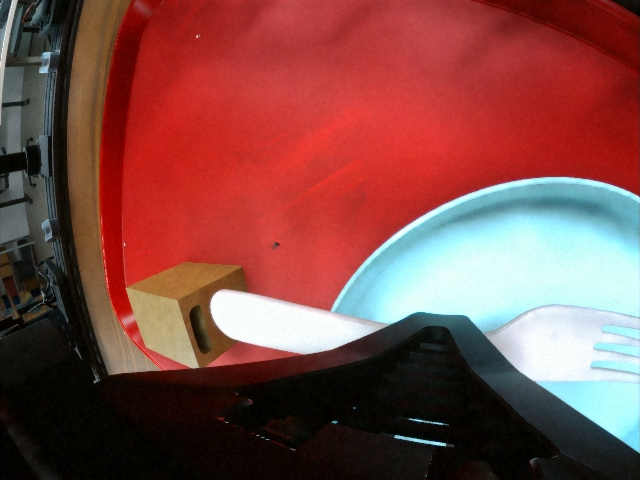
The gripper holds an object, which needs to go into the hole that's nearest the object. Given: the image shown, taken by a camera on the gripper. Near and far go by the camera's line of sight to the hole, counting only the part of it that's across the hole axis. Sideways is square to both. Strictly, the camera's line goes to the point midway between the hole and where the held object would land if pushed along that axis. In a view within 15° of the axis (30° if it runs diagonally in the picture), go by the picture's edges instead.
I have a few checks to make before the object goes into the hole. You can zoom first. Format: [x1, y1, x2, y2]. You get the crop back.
[120, 170, 400, 450]
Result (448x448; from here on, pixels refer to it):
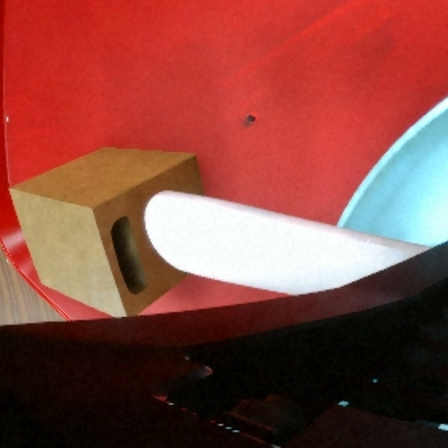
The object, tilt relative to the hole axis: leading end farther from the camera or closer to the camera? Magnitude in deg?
1 degree farther
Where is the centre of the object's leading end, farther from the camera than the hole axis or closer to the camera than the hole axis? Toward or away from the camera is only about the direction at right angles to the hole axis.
Closer
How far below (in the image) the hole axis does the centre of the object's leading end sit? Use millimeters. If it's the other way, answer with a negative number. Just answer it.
-10.0
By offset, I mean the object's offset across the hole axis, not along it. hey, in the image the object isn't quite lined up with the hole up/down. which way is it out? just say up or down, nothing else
up
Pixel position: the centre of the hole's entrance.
[128, 257]
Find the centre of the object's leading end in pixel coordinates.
[149, 226]
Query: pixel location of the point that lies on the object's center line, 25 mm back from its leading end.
[222, 241]
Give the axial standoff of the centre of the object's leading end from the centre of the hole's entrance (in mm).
17.2
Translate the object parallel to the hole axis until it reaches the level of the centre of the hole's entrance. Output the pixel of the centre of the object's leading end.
[109, 218]
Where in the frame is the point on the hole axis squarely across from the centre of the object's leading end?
[168, 269]
